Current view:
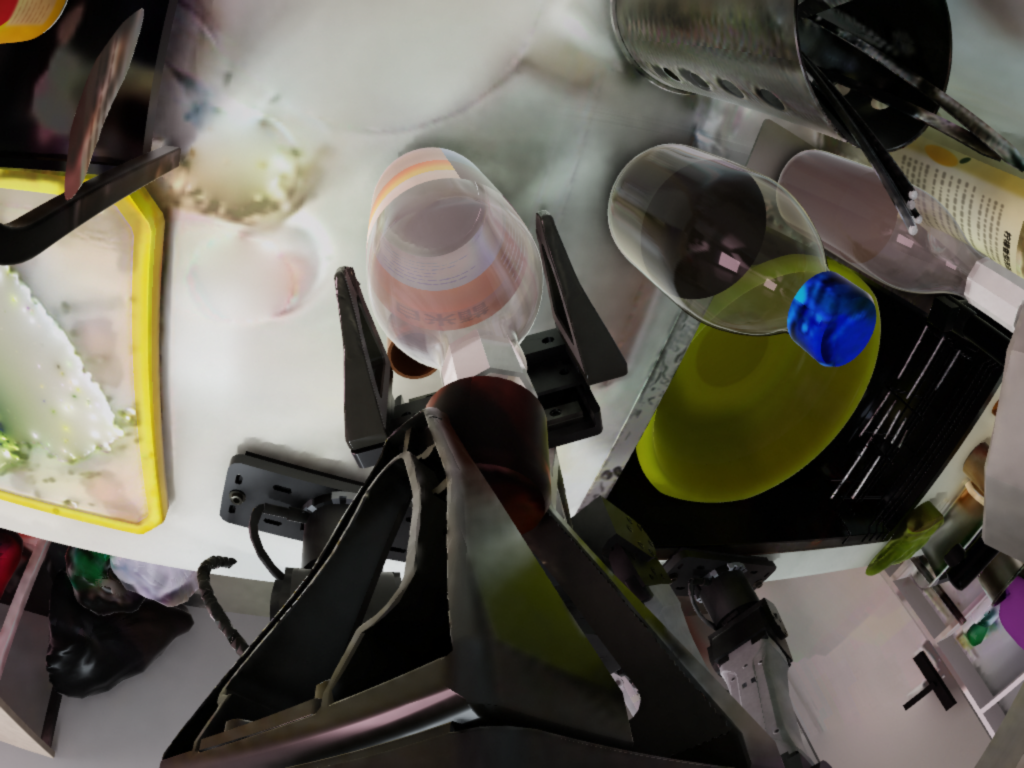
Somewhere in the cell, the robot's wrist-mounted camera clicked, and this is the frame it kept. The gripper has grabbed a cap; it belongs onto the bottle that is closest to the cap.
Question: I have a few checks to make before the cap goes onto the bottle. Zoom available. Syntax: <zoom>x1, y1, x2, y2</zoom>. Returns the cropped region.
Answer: <zoom>360, 260, 570, 470</zoom>
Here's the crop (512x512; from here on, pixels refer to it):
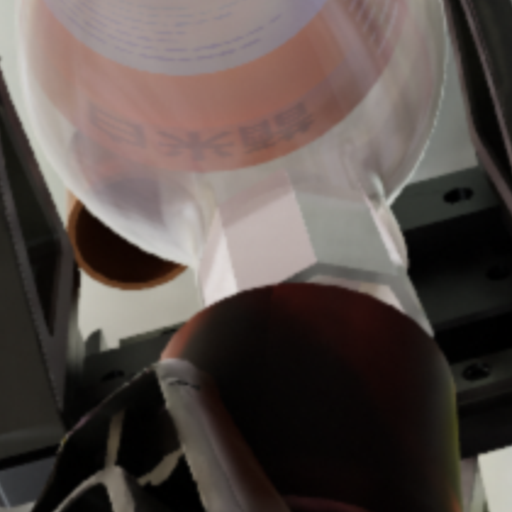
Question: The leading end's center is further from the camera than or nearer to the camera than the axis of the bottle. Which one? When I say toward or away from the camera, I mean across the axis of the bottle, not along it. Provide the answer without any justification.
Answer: nearer
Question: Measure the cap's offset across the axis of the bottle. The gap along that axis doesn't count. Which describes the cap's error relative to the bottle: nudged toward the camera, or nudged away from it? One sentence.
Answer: It's nudged toward the camera.
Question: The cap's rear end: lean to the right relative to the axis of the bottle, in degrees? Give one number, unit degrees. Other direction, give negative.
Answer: -13
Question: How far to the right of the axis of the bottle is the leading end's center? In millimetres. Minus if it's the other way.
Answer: -3.6
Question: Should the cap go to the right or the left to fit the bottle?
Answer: It should go to the right.
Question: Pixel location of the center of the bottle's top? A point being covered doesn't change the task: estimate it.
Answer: (328, 352)
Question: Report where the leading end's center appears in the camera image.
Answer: (304, 402)
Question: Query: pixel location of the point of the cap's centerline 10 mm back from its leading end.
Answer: (299, 481)
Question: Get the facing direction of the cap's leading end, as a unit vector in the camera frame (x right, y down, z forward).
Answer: [0.00, -0.61, 0.79]
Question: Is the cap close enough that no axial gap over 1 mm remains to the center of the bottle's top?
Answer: no
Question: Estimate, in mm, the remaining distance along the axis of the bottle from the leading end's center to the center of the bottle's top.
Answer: 14.6 mm
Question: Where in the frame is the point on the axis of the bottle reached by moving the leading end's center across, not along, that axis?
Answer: (356, 442)
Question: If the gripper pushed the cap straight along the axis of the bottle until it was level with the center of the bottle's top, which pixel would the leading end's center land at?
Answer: (279, 314)
